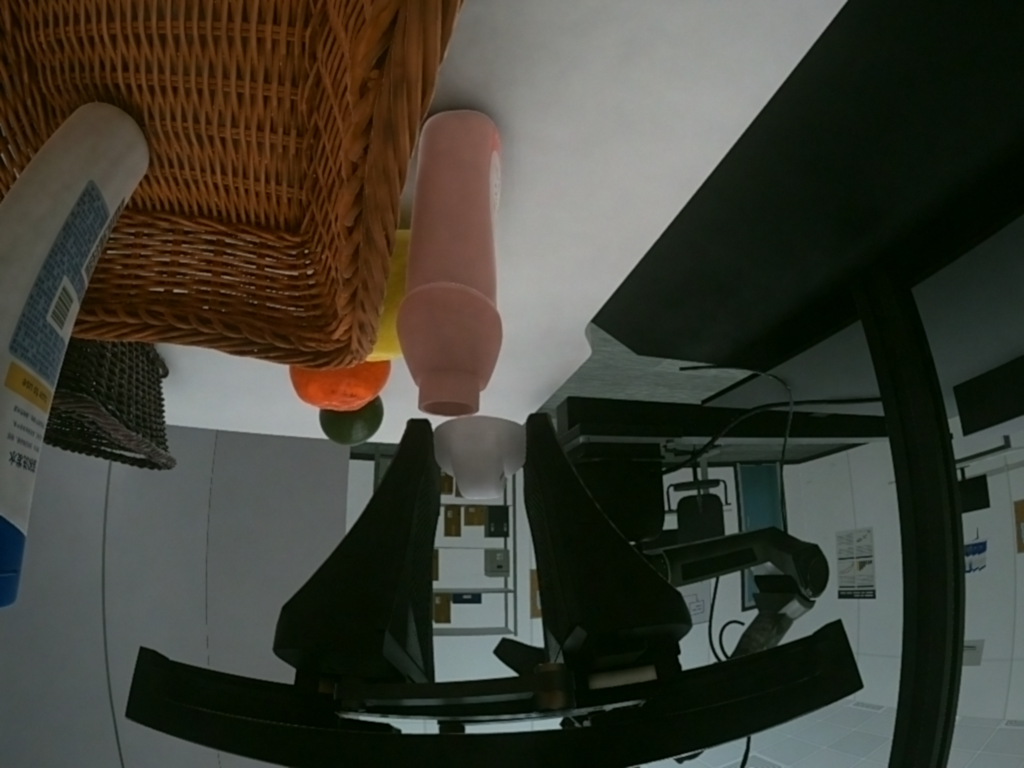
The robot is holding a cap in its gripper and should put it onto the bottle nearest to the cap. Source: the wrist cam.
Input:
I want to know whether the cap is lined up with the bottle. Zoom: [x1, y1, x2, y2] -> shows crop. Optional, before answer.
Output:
[390, 330, 620, 560]
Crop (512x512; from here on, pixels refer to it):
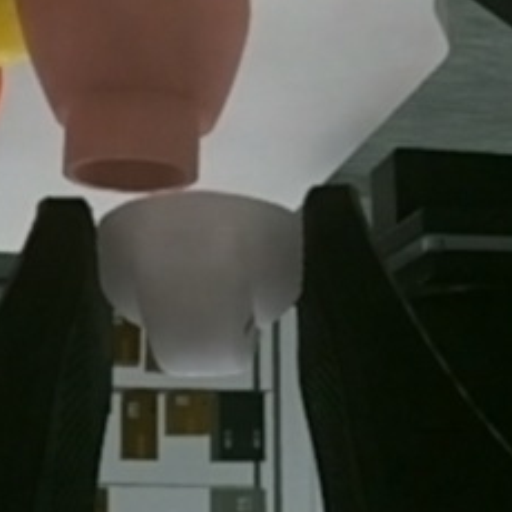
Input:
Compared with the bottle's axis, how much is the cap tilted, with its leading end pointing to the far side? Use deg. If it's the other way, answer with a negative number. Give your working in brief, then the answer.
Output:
If it were straight, the cap would be seen about 77° from end-on
It's seen about 68° from end-on
Its tail end leans 77 - 68 = 9° to the near side, so its leading end points to the far side
=> 9
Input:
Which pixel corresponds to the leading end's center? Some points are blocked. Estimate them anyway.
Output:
[202, 229]
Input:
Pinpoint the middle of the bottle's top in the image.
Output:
[130, 176]
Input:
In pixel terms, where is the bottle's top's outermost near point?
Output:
[128, 155]
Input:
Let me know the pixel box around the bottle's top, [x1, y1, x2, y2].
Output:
[61, 155, 200, 194]
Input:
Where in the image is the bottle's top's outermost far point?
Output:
[132, 194]
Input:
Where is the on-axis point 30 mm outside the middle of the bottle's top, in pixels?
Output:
[125, 395]
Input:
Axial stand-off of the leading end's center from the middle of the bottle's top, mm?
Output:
8.1 mm
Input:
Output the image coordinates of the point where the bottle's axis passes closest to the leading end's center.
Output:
[129, 233]
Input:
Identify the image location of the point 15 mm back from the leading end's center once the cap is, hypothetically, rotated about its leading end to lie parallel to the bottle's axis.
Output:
[201, 341]
